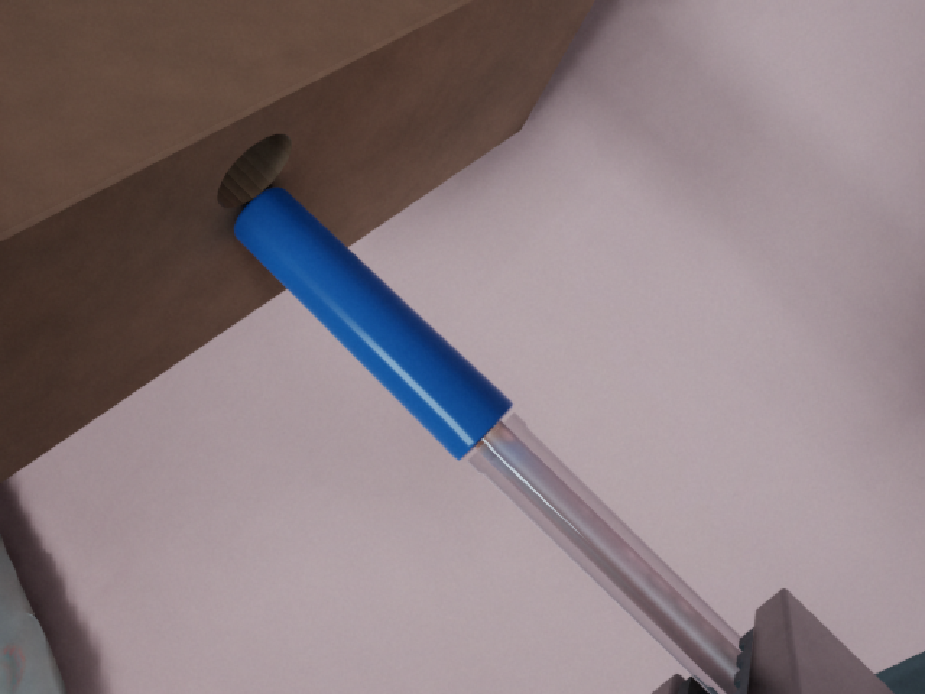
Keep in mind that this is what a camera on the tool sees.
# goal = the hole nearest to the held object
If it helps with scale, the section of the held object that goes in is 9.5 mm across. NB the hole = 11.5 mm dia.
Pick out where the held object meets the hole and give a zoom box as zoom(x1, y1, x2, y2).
zoom(160, 0, 550, 390)
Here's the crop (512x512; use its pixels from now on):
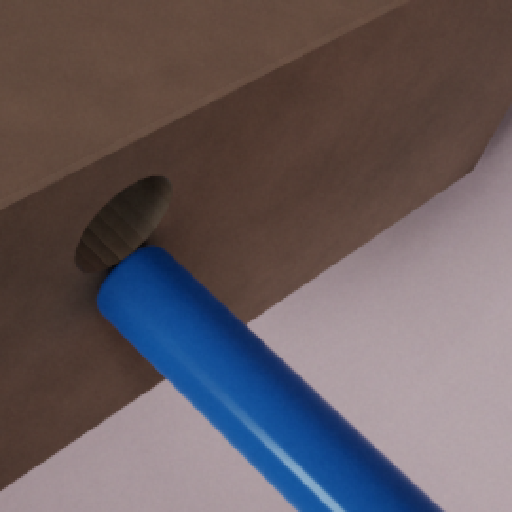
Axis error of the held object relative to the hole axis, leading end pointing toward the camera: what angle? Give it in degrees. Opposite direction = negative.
1
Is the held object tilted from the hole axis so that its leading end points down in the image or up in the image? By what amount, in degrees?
1° down
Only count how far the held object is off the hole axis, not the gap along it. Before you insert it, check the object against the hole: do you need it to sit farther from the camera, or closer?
Closer
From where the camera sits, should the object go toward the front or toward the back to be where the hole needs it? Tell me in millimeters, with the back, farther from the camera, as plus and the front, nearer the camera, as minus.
-8.0 mm
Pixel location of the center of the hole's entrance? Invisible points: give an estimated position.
(124, 225)
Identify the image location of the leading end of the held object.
(126, 274)
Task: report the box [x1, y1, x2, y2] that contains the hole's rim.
[74, 175, 172, 273]
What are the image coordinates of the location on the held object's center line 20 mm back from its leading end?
(271, 415)
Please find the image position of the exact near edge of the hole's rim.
(105, 204)
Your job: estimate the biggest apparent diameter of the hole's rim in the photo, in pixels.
127
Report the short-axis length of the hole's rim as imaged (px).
53
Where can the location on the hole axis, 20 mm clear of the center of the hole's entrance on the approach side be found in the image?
(277, 376)
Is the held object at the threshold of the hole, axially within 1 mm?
Yes
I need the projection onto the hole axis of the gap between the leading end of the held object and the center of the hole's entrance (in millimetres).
0.2
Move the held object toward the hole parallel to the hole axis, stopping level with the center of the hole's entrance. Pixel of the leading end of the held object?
(124, 273)
